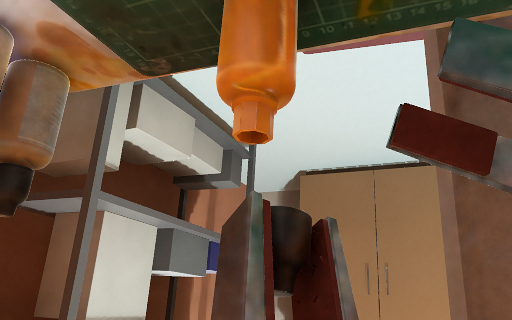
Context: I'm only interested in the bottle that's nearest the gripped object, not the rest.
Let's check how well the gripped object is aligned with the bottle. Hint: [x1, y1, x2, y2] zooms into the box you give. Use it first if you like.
[140, 40, 420, 320]
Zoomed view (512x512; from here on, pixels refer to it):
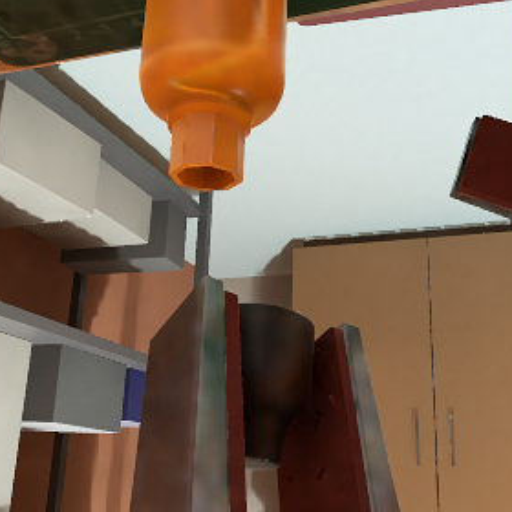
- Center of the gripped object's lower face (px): (261, 323)
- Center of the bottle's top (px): (205, 177)
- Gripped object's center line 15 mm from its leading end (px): (253, 405)
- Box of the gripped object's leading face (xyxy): [208, 301, 314, 343]
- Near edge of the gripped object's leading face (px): (265, 302)
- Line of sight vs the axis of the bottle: 67°
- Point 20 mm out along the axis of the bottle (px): (199, 273)
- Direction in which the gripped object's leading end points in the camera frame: [0.12, -0.86, 0.49]
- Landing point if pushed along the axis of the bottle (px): (266, 170)
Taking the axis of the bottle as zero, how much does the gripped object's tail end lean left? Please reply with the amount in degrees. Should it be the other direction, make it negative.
3
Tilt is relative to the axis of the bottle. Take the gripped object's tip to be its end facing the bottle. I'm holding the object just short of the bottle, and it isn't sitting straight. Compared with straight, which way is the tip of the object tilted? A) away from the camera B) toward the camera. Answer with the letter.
A
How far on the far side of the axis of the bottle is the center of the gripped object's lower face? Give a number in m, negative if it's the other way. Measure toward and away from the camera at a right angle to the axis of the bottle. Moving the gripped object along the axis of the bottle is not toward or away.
-0.0053
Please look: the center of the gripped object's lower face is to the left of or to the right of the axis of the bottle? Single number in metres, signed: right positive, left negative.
0.0119
